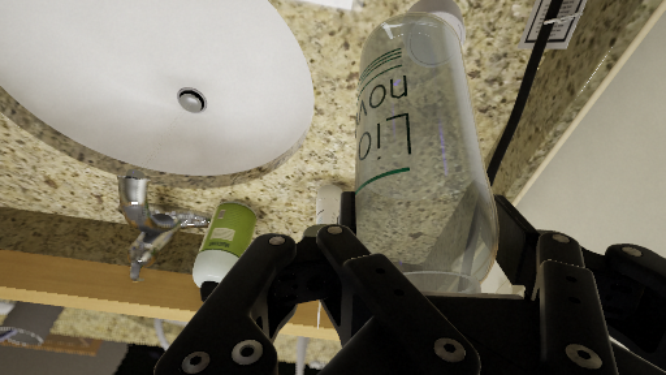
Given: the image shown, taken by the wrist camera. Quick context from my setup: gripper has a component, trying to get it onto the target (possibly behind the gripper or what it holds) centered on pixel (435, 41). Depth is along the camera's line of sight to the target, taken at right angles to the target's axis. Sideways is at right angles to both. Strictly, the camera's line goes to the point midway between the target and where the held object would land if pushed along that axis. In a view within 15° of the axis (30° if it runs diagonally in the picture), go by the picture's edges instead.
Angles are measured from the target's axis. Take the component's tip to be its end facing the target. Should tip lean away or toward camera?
away

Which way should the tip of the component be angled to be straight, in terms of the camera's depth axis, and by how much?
Away from the camera, 15°

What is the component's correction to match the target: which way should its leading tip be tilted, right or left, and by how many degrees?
Left, 5 degrees

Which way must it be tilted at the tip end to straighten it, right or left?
left

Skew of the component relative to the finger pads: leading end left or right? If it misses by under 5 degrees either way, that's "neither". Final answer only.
neither
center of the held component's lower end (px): (409, 53)
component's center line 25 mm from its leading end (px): (411, 85)
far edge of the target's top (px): (441, 66)
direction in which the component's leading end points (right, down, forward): [0.05, -0.87, 0.49]
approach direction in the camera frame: [0.06, -0.71, 0.70]
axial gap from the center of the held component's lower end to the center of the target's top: 0.0074 m
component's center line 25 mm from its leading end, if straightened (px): (413, 75)
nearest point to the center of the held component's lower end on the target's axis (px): (437, 46)
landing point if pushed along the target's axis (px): (408, 47)
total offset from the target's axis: 0.0157 m
